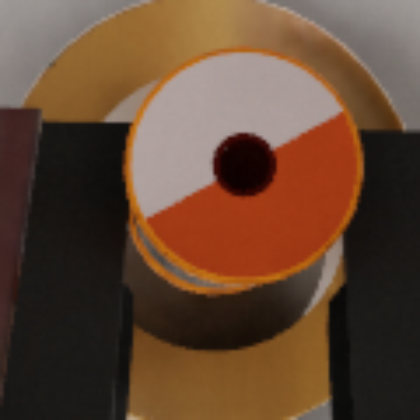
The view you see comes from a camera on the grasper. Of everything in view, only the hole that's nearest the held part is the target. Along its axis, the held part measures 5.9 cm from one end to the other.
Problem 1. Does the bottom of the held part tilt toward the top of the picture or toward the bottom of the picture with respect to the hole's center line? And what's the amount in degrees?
up, 4 degrees

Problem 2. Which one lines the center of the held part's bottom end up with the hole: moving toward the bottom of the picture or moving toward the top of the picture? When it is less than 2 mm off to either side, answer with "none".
none

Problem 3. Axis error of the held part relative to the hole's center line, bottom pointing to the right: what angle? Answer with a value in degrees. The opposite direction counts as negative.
+1

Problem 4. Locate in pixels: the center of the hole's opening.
(210, 210)

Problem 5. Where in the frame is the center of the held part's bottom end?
(215, 206)

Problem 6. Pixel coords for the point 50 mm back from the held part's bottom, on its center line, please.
(239, 172)

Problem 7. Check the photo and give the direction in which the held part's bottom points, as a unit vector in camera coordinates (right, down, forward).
[-0.04, 0.05, 1.00]

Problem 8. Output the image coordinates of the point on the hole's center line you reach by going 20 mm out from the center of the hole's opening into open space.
(221, 183)

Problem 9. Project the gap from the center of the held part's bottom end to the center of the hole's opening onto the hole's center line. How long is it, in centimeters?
Hard to tell when looking along the axis: roughly 0 to 1.4 cm. A look from the side would help.

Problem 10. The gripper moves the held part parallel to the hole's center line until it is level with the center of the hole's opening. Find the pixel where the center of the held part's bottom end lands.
(213, 210)

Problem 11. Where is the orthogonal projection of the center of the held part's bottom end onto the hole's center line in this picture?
(212, 205)
